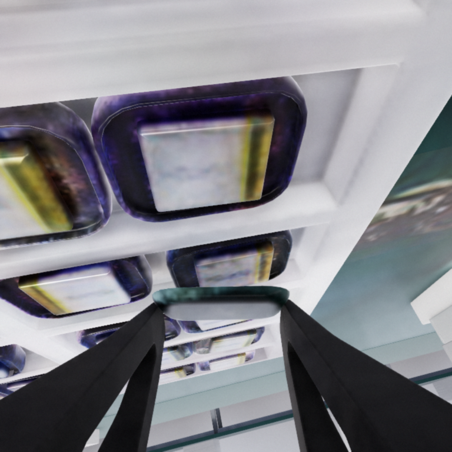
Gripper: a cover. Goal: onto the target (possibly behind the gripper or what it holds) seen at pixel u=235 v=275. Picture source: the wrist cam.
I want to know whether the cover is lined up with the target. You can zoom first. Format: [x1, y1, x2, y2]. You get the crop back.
[90, 130, 320, 360]
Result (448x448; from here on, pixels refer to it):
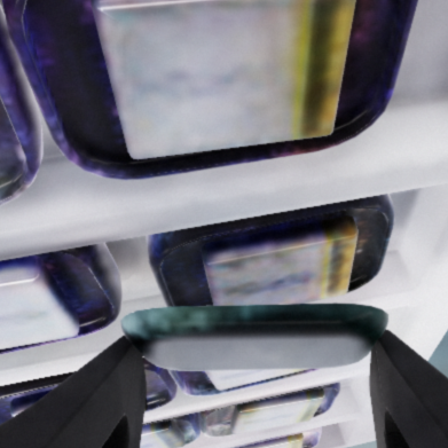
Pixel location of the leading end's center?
[256, 333]
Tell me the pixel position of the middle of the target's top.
[284, 282]
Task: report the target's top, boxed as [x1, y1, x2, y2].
[203, 234, 361, 324]
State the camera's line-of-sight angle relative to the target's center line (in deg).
65 degrees
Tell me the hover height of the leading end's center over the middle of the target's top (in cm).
0.94 cm
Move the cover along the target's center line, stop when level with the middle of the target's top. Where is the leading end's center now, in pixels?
[246, 288]
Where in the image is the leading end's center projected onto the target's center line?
[295, 327]
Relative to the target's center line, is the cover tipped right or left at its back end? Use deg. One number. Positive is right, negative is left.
-12
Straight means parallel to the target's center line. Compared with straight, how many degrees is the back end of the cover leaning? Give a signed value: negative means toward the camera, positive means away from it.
+7°
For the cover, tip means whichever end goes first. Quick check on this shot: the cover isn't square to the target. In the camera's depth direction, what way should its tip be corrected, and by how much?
Away from the camera, 7°
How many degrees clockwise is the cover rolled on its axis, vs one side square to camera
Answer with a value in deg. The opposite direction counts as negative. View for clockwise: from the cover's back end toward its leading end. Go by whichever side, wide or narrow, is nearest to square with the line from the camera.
-1
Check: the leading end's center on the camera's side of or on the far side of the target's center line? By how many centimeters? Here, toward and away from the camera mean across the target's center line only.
Camera's side, 0.19 cm
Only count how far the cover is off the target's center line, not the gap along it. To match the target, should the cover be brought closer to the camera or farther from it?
Farther
